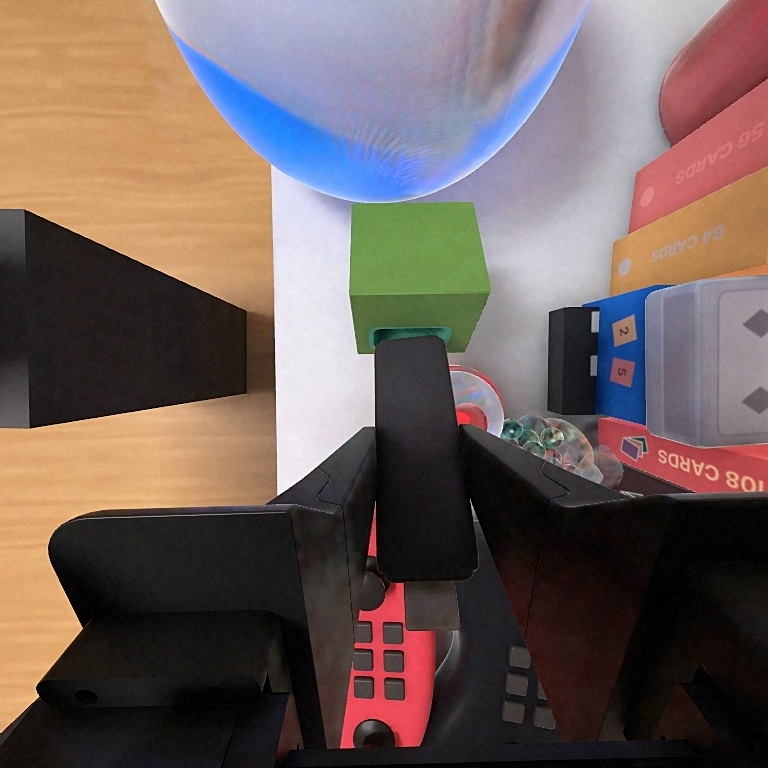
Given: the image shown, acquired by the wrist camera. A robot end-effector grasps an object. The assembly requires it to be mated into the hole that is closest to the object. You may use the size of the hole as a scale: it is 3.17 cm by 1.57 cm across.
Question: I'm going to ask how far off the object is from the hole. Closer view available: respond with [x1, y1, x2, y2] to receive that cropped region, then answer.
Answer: [230, 250, 600, 620]
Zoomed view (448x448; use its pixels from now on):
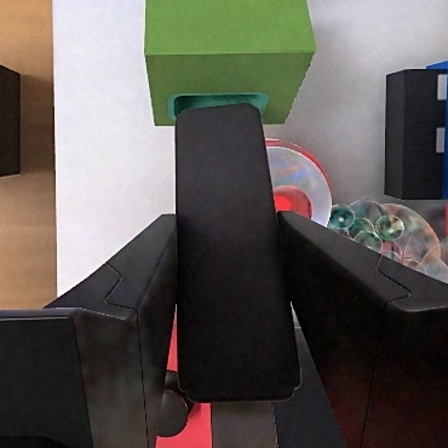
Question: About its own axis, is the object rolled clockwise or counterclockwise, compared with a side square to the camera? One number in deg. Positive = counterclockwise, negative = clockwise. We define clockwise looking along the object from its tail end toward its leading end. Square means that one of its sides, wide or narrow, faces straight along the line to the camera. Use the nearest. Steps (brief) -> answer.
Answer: Across its leading end, its midline runs from (182, 117) to (252, 109)
Square to the camera, that would run from (182, 116) to (252, 110)
So it's rolled about 1° counterclockwise
Final answer: 1
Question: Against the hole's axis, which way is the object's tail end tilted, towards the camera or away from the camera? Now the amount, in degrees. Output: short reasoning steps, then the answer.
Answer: If it were straight, the object would be seen about 58° from end-on
It's seen about 51° from end-on
Its tail end leans 58 - 51 = 7° towards the camera, so its leading end points away from the camera
Final answer: towards, 7 deg
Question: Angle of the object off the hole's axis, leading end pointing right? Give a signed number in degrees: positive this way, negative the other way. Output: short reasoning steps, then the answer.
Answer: Leading end at (217, 113)
50 mm back along its center line: (228, 258)
If it were straight, that would be at (226, 264)
The difference has a component of 2.4 px right
At about 3.65 px/mm, that's 2.4 / 3.65 = 0.7 mm
Its tail end leans asin(0.7 / 50) = 1° that way, so its leading end points left
Final answer: -1
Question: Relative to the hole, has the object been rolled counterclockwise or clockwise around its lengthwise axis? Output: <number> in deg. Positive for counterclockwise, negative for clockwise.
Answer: 8
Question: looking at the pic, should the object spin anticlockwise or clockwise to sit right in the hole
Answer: clockwise
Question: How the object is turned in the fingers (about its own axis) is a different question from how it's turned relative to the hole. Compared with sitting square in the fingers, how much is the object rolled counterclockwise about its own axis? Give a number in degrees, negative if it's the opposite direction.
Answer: 7
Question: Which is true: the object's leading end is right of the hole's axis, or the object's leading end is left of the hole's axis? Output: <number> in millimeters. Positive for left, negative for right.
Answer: 0.1
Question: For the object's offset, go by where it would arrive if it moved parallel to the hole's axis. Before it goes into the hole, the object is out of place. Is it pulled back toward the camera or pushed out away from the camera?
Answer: Pulled back
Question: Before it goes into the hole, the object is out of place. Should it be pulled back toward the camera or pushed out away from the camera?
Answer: Pushed out
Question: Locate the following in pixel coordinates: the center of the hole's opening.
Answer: (217, 107)
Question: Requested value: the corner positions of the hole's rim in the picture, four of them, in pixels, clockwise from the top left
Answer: (173, 95), (264, 94), (257, 118), (174, 119)
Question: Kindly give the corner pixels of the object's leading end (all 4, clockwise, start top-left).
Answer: (180, 106), (252, 98), (252, 119), (184, 126)
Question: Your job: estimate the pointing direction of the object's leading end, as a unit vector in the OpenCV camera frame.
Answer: [-0.02, -0.85, 0.53]
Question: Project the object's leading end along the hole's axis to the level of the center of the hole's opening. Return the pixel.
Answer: (215, 92)
